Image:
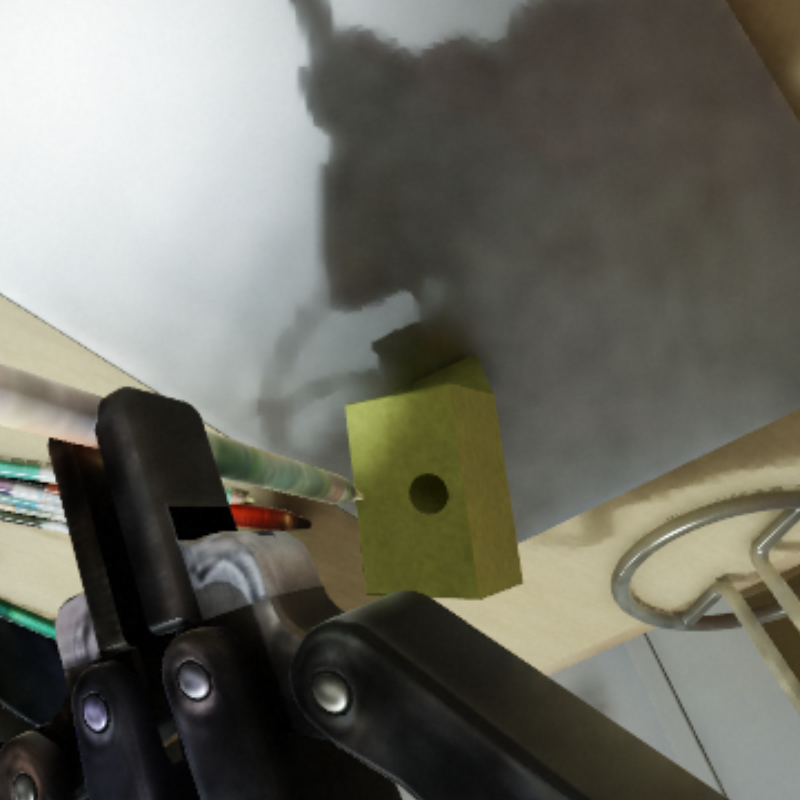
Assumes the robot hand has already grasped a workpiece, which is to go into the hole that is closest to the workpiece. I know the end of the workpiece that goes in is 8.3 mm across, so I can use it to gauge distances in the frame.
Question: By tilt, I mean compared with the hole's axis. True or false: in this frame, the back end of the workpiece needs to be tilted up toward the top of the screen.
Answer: False
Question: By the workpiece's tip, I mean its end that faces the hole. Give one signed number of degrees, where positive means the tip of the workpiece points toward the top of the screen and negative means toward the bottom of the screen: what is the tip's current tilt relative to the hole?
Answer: -8
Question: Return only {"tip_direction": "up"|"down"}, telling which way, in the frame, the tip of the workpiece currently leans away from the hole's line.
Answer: {"tip_direction": "down"}
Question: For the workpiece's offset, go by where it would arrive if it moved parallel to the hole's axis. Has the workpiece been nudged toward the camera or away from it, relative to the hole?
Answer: Away from it
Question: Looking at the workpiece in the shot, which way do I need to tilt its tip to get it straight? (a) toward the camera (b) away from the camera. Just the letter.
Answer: a
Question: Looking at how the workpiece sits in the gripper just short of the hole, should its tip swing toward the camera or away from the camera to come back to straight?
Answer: Its tip should swing 7° toward the camera.
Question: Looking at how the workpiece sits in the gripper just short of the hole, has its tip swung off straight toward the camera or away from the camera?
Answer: Its tip has swung 7° away from the camera.
